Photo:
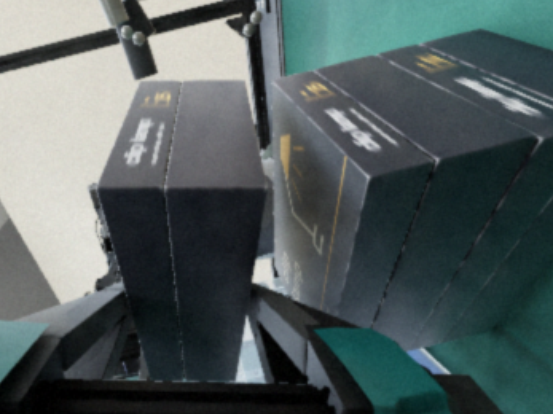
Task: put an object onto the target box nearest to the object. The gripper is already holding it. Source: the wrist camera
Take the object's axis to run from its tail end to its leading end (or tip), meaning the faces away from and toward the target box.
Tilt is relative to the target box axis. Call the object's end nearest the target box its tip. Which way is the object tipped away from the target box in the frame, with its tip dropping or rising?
dropping

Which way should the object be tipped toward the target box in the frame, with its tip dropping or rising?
rising

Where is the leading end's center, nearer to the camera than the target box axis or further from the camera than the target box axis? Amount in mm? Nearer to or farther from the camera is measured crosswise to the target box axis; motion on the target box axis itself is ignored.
Hard to tell from this view: probably between 7.0 mm nearer and 6.0 mm further. A closer look or another angle would help.

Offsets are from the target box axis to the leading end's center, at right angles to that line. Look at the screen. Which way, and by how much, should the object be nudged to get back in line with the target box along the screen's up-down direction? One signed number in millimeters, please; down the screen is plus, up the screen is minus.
+4.9 mm
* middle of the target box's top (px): (299,242)
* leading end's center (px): (240,247)
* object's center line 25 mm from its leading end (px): (193,247)
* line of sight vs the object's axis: 84.3°
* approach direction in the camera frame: [0.97, -0.24, -0.01]
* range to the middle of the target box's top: 18.5 cm
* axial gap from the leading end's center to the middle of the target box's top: 32.2 mm
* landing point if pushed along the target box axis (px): (298,233)
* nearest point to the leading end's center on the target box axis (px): (241,256)
